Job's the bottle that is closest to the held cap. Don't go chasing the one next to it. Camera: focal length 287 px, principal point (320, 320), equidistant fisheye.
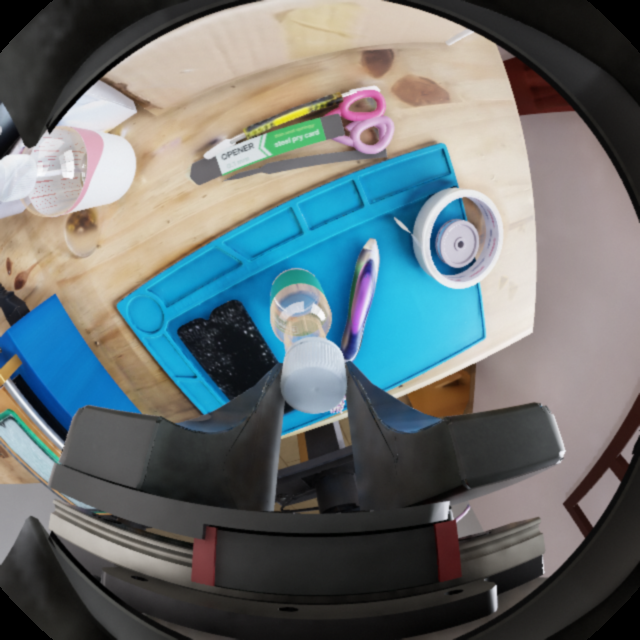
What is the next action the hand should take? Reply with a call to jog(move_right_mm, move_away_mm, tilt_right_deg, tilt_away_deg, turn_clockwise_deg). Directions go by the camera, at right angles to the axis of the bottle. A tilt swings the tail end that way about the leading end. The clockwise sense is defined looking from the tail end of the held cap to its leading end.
jog(-2.1, 4.7, 8, 3, 0)
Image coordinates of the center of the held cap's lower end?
(314, 362)
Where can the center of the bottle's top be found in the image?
(307, 349)
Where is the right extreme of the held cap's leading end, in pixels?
(343, 358)
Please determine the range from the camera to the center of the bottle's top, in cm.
17.2 cm
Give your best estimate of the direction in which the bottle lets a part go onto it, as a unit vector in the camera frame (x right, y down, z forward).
[-0.15, -0.45, 0.88]
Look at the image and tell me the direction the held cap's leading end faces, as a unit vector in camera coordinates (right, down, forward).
[-0.01, -0.43, 0.90]
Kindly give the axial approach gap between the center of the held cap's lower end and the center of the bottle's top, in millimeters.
20.8
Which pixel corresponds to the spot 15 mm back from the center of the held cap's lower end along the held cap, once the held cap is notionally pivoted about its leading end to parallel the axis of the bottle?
(318, 380)
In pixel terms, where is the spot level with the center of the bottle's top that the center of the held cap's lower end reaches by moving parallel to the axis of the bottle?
(309, 342)
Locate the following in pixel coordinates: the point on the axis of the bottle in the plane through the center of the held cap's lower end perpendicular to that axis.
(311, 370)
